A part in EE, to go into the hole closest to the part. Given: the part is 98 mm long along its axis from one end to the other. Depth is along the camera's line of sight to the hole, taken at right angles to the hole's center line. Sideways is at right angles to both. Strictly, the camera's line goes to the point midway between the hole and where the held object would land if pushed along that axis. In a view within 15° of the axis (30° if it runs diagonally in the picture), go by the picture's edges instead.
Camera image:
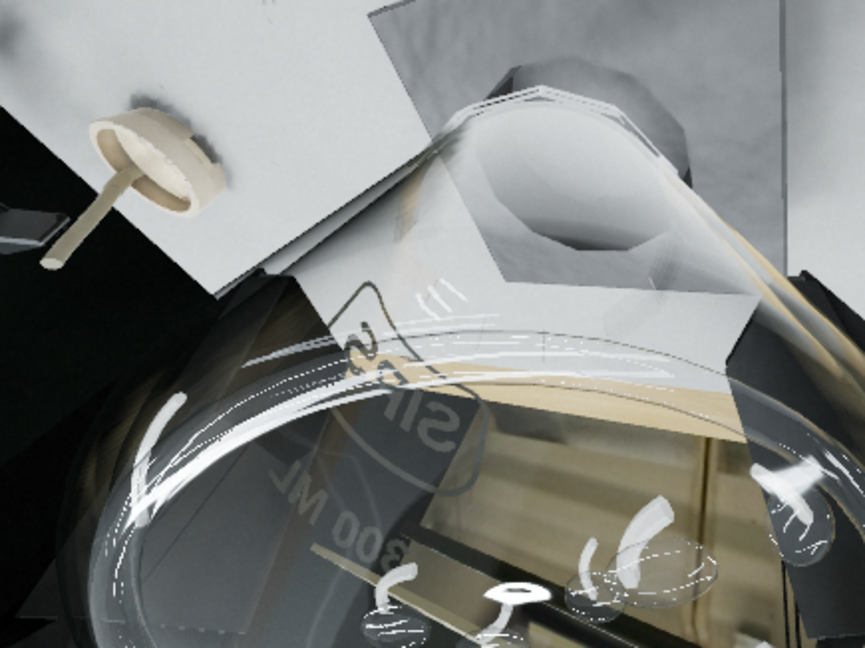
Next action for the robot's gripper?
Swing the part's tail end 9 degrees to the left and 27 degrees further from the camera, pivoting on its leading end. Then guide it straight in.
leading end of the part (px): (543, 221)
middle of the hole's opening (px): (575, 169)
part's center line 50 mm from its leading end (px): (536, 319)
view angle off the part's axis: 21 degrees
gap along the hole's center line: 28.3 mm
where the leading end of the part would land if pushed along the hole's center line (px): (573, 169)
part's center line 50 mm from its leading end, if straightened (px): (455, 369)
